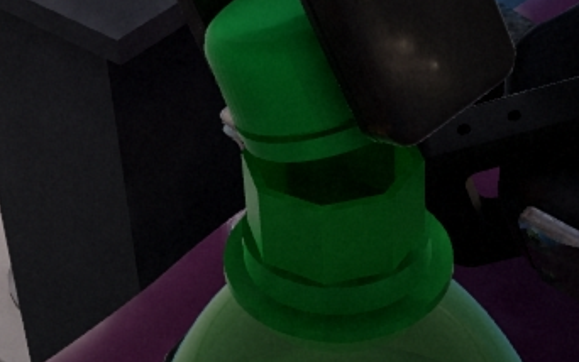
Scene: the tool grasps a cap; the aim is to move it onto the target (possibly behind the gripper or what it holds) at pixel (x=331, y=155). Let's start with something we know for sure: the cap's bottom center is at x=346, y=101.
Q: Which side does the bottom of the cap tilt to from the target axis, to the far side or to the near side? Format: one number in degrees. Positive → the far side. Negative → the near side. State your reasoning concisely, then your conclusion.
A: If it were straight, the cap would be seen about 55° from end-on
It's seen about 66° from end-on
Its tail end leans 66 - 55 = 11° to the far side, so its bottom points to the near side
So: -11
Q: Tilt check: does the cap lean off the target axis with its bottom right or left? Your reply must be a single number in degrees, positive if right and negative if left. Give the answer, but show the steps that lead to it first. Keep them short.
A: Bottom at x=346, y=101
10 mm back along its center line: x=319, y=37
If it were straight, that would be at x=343, y=39
The difference has a component of 24.1 px left
At about 7.74 px/mm, that's 24.1 / 7.74 = 3.1 mm
Its tail end leans asin(3.1 / 10) = 18° that way, so its bottom points right
So: 18
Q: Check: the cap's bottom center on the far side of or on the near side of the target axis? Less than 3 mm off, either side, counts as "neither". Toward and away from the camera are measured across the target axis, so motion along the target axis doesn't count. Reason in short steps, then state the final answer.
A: Bottom at x=346, y=101, target at x=331, y=155
Gap along the axis ≈ 7.2 mm
Pushed straight on, it lands at x=347, y=144
Its miss has a component of 10.3 px to the far side
Scale that way ≈ 4.44 px/mm
Offset = 10.3 / 4.44 = 2.3 mm
So: neither
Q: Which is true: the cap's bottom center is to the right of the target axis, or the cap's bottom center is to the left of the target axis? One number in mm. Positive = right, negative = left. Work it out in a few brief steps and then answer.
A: Bottom at x=346, y=101, target at x=331, y=155
Gap along the axis ≈ 7.2 mm
Pushed straight on, it lands at x=347, y=144
Its miss has a component of 16.7 px right
Scale that way ≈ 7.48 px/mm
Offset = 16.7 / 7.48 = 2.2 mm
So: 2.2
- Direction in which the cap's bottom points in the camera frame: [0.41, 0.86, 0.31]
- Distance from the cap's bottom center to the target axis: 3.2 mm
